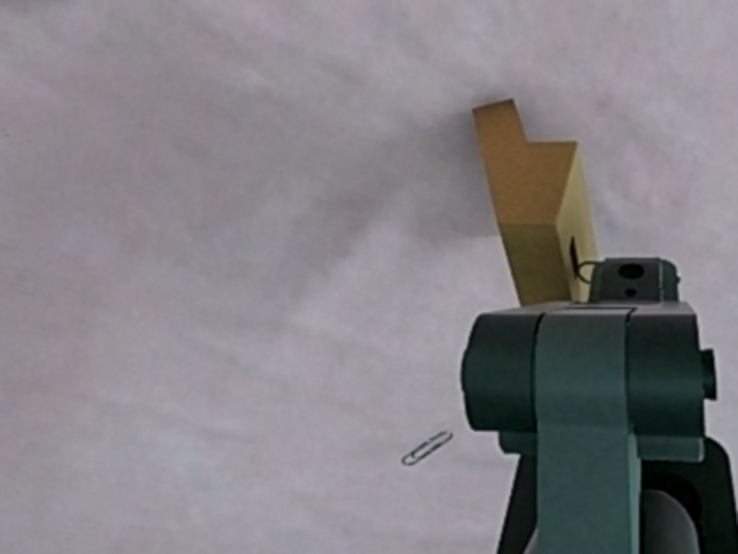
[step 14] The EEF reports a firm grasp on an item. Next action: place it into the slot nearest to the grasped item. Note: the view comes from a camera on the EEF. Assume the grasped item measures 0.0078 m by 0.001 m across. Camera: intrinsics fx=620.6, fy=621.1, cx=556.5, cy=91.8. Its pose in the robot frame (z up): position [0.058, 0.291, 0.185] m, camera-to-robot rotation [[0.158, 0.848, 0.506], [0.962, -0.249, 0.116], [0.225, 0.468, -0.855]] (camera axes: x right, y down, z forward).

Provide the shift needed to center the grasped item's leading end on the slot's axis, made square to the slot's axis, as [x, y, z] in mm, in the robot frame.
[-1.4, 1.6, -3.6]
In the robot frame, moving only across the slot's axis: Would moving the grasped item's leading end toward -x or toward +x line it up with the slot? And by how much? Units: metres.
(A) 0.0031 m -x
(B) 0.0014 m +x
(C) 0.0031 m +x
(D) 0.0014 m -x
D
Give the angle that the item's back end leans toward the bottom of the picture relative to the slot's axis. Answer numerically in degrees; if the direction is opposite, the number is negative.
1
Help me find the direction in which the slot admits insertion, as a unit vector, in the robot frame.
[0.00, -0.91, -0.41]
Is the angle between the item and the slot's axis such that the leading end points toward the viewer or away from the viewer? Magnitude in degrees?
0 deg
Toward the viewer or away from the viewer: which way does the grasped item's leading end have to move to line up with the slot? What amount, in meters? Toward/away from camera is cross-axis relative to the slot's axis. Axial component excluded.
Can't tell exactly from this view: somewhere between 0.0070 m toward and 0.0030 m away. A closer look or another angle would help.
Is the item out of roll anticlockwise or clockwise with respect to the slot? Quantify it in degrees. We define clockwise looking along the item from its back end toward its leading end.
Unclear from this view: probably between 21 deg clockwise and 8 deg anticlockwise. I'd look again from closer, or from another side.
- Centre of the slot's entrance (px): (574, 257)
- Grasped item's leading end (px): (576, 272)
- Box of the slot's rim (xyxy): [568, 232, 579, 282]
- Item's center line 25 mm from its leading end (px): (667, 276)
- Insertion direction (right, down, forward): [-0.97, 0.04, 0.24]
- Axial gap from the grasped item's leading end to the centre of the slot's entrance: 0.0011 m
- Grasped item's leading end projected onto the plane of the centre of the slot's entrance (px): (572, 272)
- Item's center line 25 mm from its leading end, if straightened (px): (667, 275)
